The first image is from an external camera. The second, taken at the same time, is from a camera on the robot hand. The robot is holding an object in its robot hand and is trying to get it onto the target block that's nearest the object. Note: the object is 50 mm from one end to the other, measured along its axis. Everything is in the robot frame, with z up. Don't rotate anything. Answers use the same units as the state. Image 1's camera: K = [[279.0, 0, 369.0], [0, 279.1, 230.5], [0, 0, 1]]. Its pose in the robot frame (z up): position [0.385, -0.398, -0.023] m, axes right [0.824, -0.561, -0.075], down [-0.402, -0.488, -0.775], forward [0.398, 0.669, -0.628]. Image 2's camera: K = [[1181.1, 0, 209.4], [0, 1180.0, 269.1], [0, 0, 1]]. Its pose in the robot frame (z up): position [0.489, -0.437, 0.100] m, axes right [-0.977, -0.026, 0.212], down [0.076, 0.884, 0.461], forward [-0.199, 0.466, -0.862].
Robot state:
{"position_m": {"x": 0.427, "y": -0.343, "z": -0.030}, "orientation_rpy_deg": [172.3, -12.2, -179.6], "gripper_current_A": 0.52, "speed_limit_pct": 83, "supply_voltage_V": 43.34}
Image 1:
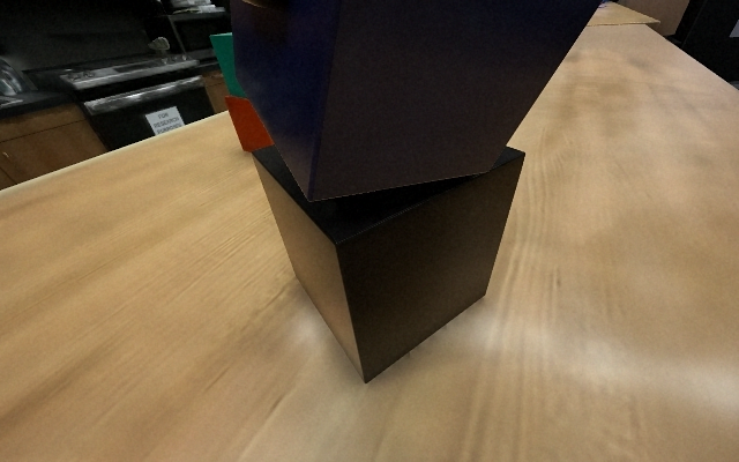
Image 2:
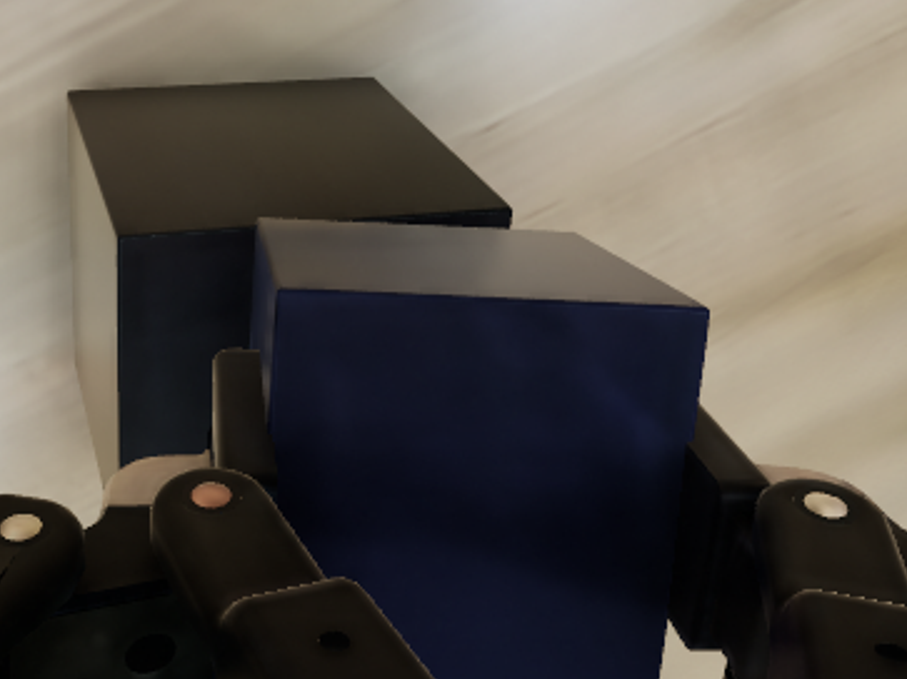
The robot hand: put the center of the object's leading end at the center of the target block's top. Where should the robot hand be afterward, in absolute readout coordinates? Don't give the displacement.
{"x": 0.438, "y": -0.332, "z": -0.043}
